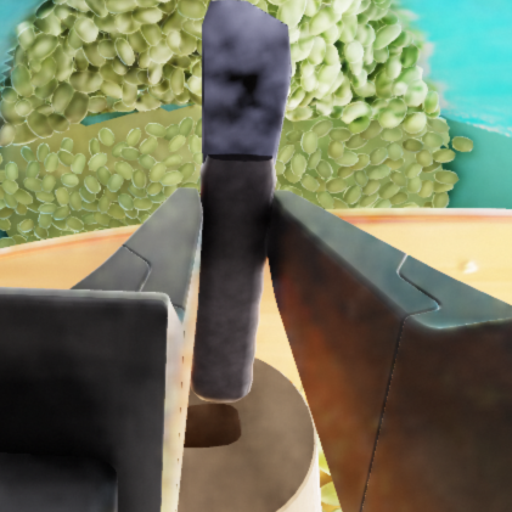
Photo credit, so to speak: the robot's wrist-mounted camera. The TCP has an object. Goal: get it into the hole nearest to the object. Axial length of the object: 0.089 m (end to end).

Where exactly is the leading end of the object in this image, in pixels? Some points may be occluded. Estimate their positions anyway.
[218, 394]
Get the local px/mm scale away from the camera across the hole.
3.7
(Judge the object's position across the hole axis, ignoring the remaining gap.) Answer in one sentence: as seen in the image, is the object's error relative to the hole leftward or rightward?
Its error is rightward.
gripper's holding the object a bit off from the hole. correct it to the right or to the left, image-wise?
to the left
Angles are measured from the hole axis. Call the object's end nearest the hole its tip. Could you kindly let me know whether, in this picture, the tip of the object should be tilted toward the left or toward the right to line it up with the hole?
The tip should be tilted toward the right.
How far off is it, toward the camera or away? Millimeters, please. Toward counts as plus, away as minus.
-1.4 mm
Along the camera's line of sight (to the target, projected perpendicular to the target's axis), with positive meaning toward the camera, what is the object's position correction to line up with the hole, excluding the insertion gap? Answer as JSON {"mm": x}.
{"mm": 1.4}
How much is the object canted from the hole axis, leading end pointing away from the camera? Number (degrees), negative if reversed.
2
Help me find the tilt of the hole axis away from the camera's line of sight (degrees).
40
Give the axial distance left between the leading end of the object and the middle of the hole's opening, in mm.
7.3
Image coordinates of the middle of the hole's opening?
[204, 424]
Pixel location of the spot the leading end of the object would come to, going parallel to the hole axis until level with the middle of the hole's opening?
[221, 417]
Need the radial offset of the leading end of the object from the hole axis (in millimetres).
4.3
